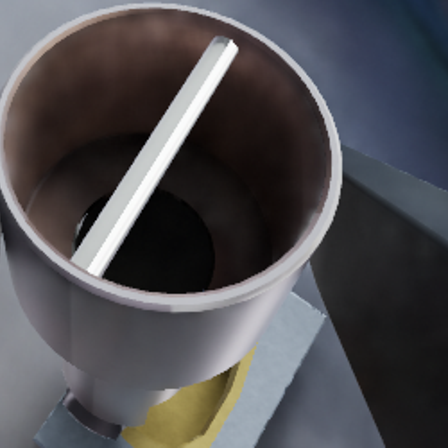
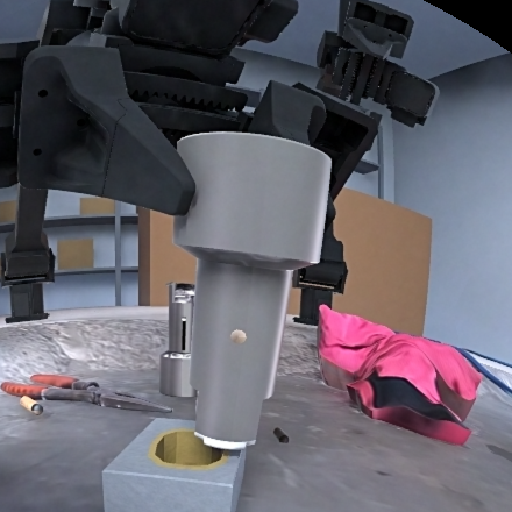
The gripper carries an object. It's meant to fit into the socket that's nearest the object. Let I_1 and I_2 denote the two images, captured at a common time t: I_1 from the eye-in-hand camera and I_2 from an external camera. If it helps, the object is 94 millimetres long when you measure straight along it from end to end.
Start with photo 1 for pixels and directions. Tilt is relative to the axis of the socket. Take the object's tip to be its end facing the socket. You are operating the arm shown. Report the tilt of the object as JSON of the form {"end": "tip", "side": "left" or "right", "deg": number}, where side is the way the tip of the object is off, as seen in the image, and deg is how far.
{"end": "tip", "side": "left", "deg": 2}
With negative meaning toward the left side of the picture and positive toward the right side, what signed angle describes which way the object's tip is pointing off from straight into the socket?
-2°
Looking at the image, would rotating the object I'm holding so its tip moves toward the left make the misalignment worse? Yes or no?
Yes
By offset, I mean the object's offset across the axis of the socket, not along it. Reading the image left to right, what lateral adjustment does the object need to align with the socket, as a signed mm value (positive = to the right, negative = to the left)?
+13.2 mm
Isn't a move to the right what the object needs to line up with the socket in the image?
Yes
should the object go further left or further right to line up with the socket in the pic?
further right
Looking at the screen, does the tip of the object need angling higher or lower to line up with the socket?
Higher
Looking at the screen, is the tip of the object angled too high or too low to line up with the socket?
Too low
